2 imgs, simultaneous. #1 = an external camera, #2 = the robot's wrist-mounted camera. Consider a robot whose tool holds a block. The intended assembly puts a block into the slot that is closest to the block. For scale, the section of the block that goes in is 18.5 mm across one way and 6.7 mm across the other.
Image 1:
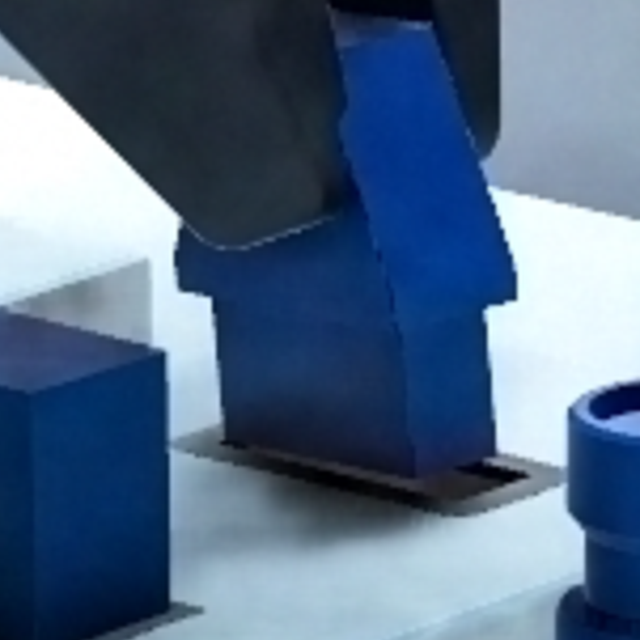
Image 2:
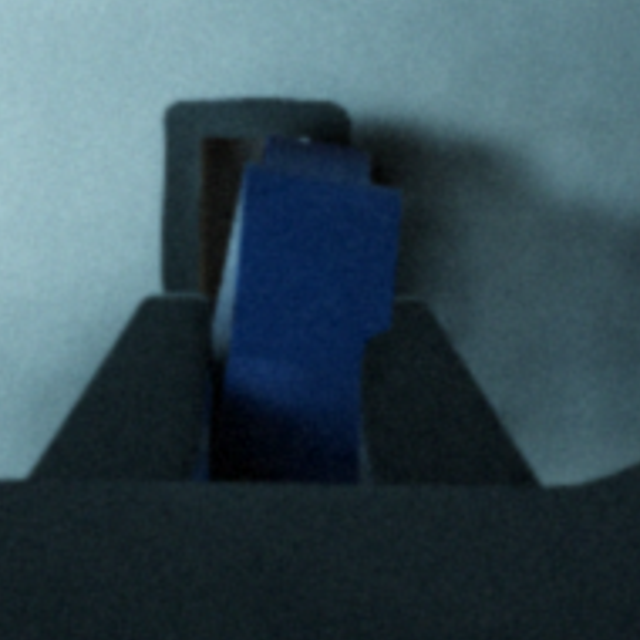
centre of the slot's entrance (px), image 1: (374, 459)
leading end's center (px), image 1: (360, 448)
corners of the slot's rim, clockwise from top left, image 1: (213, 443), (292, 416), (537, 475), (458, 502)
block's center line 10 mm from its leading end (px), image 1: (345, 288)
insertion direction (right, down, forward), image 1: [0.01, 0.96, 0.28]
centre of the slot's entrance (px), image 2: (254, 278)
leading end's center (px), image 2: (290, 271)
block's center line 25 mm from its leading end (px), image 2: (291, 438)
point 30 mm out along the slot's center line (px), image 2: (239, 435)
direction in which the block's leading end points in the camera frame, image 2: [0.09, -0.34, 0.94]
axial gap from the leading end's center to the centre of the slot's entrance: 1 mm
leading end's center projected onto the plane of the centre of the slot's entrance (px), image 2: (291, 265)
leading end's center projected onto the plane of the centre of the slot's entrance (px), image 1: (360, 470)

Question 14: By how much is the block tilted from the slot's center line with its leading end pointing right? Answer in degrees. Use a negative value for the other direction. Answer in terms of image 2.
-1

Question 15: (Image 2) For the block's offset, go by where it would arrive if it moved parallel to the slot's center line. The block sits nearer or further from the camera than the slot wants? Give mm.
Nearer, 1 mm.

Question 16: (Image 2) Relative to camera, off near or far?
Near

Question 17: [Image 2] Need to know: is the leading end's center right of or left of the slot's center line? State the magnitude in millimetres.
right, 2 mm

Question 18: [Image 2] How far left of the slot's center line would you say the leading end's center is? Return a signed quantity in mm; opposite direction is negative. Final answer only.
-2

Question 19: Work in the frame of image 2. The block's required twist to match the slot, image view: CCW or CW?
CCW

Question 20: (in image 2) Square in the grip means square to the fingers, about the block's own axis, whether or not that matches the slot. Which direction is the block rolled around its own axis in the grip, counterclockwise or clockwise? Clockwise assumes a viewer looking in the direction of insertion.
clockwise

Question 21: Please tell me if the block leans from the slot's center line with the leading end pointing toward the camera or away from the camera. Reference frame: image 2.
toward

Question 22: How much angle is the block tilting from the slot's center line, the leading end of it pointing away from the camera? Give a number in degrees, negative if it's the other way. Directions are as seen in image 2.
-5

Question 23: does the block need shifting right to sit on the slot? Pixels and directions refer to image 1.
yes

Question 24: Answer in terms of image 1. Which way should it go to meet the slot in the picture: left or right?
Right
